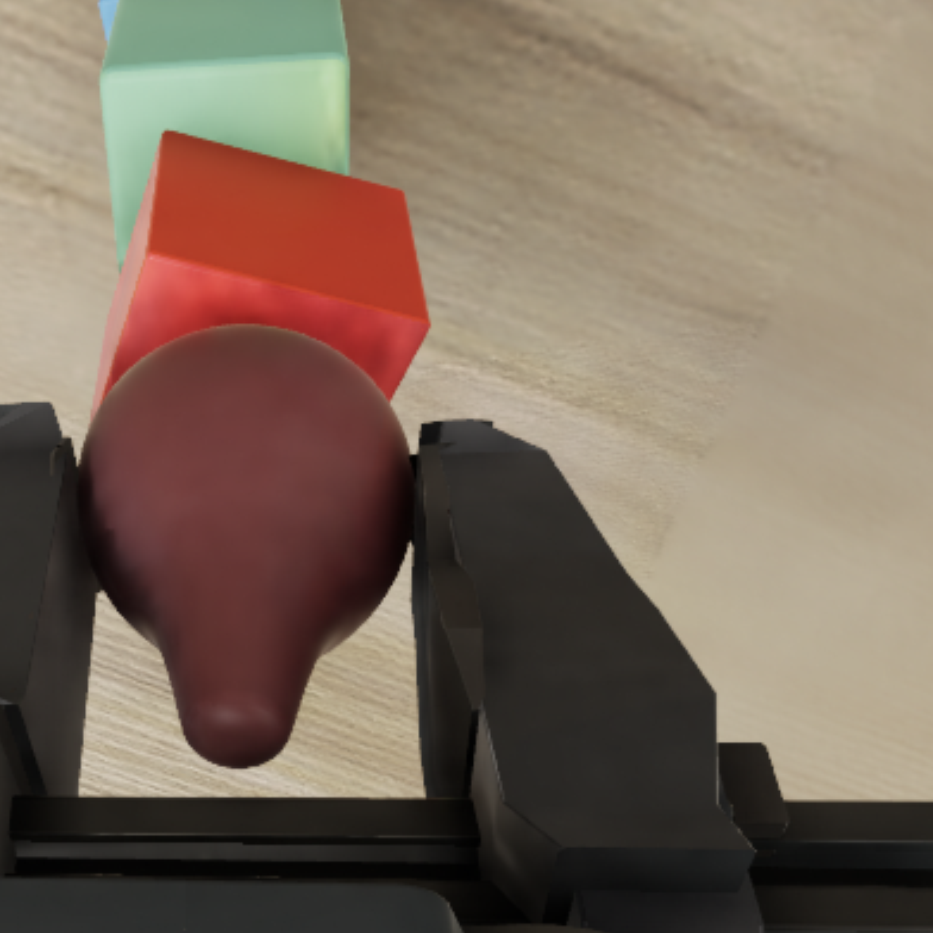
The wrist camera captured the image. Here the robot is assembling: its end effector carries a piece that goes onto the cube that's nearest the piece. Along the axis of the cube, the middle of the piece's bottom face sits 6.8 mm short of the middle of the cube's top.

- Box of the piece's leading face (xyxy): [103, 316, 391, 551]
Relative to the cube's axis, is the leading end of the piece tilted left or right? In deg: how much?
Right, 1°
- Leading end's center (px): (245, 441)
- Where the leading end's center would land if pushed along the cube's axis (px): (245, 402)
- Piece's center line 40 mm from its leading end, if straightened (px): (241, 755)
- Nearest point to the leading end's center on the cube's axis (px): (245, 440)
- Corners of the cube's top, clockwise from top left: (146, 248), (434, 324), (332, 533), (78, 469)
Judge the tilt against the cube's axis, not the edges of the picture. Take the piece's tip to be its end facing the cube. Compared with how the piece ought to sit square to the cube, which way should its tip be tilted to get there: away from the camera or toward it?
Toward it
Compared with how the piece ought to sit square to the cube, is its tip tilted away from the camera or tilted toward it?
Away from the camera
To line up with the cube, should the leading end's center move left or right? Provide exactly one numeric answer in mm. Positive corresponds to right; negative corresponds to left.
0.1
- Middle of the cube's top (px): (246, 401)
